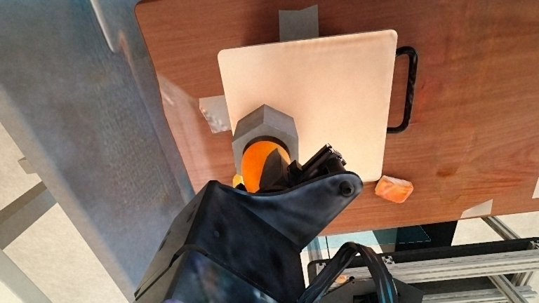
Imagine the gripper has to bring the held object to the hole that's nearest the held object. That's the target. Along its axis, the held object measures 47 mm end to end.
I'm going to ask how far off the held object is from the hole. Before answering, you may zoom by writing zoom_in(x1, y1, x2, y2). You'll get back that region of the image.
zoom_in(210, 100, 320, 210)
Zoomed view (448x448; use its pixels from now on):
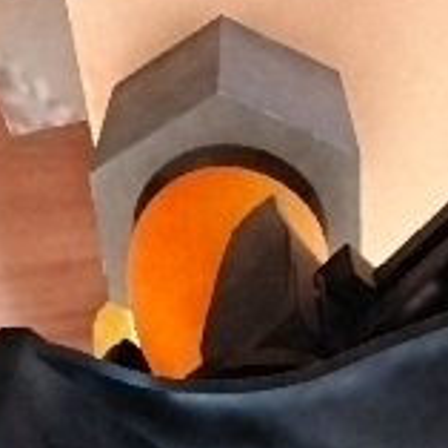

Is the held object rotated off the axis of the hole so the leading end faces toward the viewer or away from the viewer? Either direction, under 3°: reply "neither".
Away

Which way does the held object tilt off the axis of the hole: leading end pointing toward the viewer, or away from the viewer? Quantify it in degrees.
Away, 7°

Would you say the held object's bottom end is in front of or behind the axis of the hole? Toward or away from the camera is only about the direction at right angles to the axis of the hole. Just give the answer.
Behind
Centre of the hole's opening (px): (229, 232)
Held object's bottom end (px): (228, 256)
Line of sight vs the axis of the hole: 30°
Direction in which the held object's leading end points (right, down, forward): [0.01, -0.36, 0.93]
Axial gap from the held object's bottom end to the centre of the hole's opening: 6.6 mm
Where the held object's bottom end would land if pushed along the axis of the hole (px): (229, 239)
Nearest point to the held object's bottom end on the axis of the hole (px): (229, 249)
